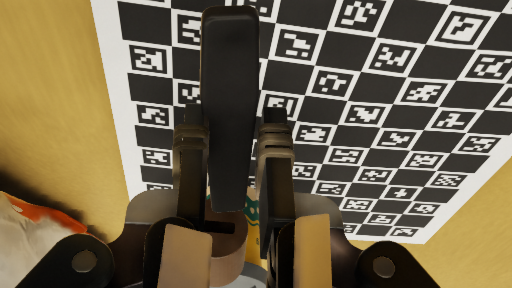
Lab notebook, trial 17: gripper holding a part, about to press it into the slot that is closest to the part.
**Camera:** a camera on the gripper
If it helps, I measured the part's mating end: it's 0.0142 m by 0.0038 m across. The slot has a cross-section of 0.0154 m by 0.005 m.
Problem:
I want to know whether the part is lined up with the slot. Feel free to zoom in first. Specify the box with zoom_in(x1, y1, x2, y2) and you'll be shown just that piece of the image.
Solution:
zoom_in(170, 140, 300, 270)
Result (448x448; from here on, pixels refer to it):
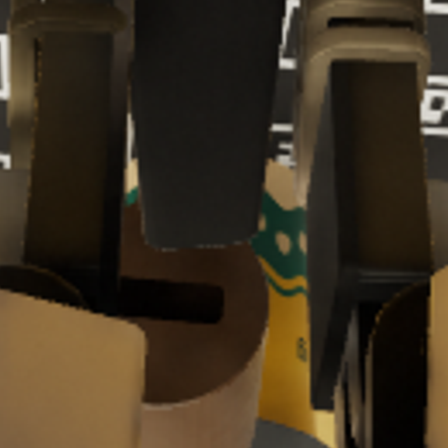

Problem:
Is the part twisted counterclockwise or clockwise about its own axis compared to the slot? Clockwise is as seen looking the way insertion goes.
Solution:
Counterclockwise

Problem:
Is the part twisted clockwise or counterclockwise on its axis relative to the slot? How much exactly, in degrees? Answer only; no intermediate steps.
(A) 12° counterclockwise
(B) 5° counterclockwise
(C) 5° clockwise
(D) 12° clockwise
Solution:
A

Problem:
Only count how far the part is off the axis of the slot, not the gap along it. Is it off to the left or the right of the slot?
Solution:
right

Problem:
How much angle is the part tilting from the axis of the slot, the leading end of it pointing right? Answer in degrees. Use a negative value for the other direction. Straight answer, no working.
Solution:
0
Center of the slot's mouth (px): (159, 299)
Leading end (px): (202, 235)
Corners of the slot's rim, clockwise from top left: (97, 274), (225, 285), (221, 325), (91, 313)
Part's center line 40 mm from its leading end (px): (205, 56)
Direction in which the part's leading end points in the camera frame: [-0.05, 0.52, 0.86]
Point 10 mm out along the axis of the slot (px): (158, 266)
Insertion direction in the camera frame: [-0.06, 0.51, 0.86]
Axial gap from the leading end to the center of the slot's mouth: 17.4 mm
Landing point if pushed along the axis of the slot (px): (200, 295)
